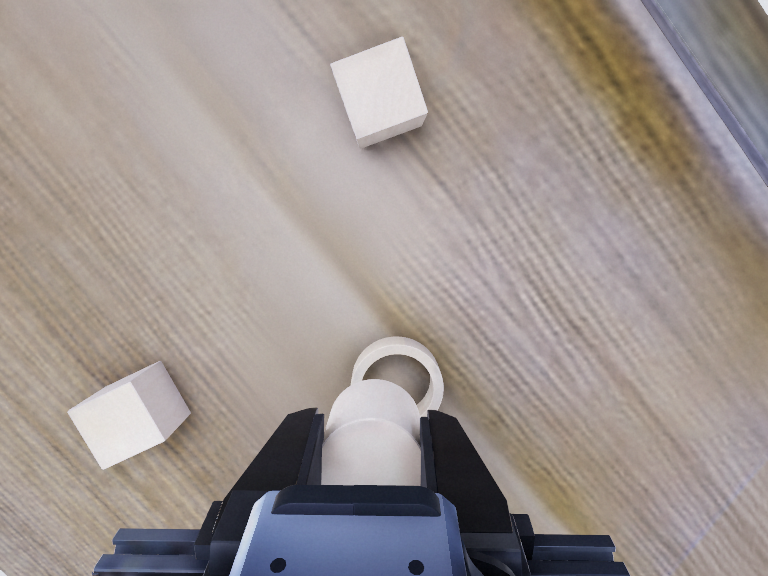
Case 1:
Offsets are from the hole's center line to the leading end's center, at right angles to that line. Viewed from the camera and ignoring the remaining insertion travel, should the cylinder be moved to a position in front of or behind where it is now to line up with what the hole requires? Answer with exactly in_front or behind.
behind

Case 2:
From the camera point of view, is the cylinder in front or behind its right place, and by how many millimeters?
In front, 12.1 mm

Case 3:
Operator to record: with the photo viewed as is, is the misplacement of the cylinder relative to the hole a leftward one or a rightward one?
Leftward

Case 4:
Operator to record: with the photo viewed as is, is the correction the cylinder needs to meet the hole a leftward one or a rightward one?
Rightward

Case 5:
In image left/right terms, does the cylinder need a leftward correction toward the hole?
No
